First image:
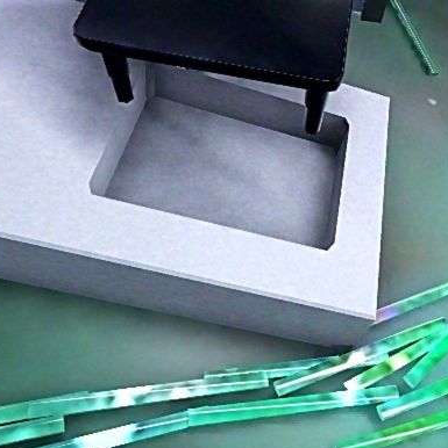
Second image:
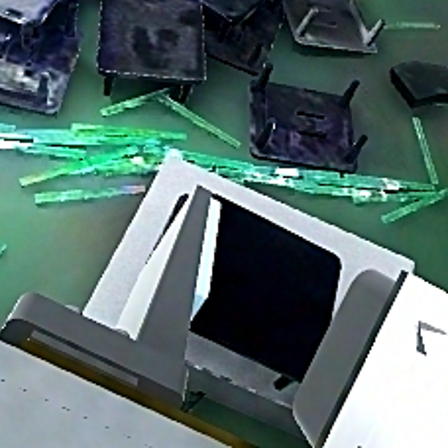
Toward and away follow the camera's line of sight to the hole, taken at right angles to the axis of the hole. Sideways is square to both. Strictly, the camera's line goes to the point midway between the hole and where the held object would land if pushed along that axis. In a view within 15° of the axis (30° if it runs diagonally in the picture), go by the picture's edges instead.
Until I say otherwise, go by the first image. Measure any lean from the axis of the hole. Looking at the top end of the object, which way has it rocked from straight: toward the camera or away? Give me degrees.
Toward the camera, 3.1°
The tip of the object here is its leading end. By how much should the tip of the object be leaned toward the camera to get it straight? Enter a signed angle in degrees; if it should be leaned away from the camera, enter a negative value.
3.1°
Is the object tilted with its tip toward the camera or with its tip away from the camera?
It's tilted 3.1° with its tip away from the camera.
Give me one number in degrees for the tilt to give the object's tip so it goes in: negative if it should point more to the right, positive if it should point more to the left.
+7.7°
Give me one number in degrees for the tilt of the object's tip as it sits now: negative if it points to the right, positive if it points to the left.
-7.7°
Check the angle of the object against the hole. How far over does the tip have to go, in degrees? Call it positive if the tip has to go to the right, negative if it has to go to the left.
-7.7°
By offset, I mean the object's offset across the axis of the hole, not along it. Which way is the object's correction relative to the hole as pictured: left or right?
Right
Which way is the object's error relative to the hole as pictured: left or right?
Left
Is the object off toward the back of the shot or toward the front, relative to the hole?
Toward the back
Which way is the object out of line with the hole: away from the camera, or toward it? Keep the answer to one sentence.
It is out of line away from the camera.
